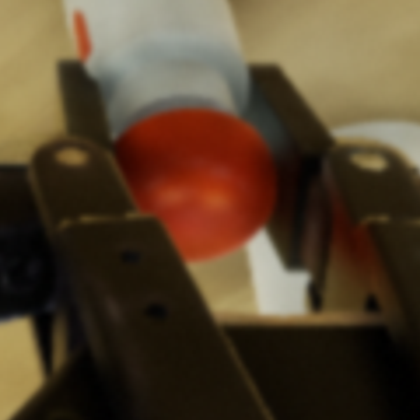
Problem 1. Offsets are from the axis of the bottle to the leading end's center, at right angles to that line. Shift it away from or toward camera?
Toward
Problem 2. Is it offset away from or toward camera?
Away
